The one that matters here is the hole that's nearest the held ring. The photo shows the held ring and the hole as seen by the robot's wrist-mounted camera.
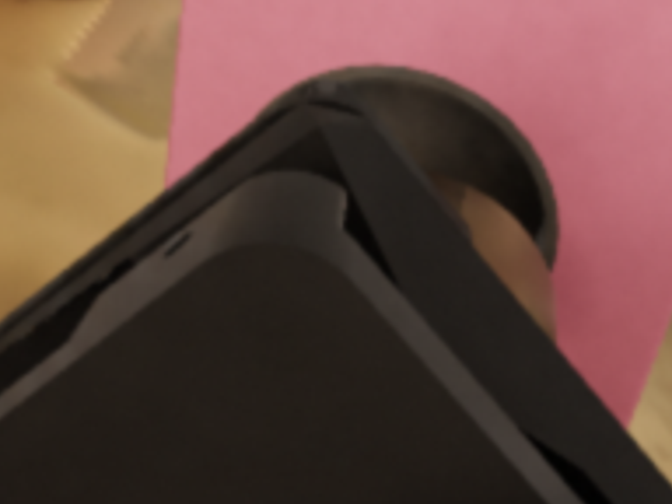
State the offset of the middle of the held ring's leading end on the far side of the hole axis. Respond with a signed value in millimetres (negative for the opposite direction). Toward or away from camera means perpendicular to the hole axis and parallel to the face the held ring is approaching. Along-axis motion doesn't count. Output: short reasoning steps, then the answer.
Leading end at (398, 305), hole at (387, 224)
Gap along the axis ≈ 10.8 mm
Pushed straight in, it lands at (407, 273)
Its miss has a component of 39.9 px away from the camera
Scale that way ≈ 4.52 px/mm
Offset = 39.9 / 4.52 = 8.8 mm
=> 8.8
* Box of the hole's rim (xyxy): [236, 78, 544, 352]
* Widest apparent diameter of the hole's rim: 313 px
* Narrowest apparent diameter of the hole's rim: 268 px
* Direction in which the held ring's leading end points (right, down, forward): [0.17, -0.40, 0.90]
